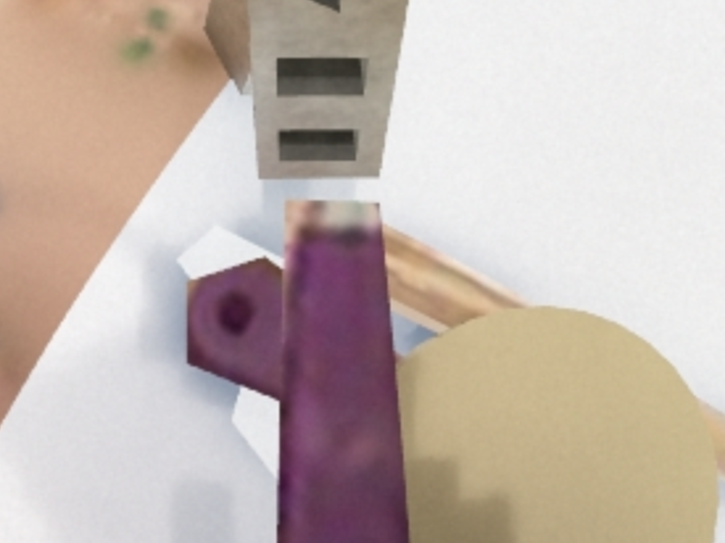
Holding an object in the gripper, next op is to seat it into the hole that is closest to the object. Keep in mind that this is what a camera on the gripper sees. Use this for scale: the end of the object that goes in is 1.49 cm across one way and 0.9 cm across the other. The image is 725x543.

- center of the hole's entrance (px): (321, 77)
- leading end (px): (332, 212)
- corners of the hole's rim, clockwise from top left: (276, 58), (368, 57), (364, 96), (277, 96)
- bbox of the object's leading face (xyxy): [285, 197, 379, 227]
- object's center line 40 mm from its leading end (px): (340, 477)
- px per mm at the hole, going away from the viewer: 3.8
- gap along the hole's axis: 30.9 mm
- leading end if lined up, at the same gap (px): (329, 220)
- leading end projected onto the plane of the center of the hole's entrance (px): (324, 68)
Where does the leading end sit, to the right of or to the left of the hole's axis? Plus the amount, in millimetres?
right, 0.5 mm
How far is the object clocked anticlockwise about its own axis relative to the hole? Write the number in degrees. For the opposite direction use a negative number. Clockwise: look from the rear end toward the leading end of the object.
3.0
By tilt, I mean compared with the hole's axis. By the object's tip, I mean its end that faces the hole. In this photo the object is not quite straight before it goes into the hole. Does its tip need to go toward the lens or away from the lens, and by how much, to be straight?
Away from the lens, 5.0°
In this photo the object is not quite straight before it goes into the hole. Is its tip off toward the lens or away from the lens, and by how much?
Toward the lens, 5.0°
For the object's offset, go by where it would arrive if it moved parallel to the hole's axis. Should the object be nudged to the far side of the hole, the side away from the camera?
Yes
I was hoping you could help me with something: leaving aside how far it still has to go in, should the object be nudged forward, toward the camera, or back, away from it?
back
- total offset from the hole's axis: 2.2 mm
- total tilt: 5.1°
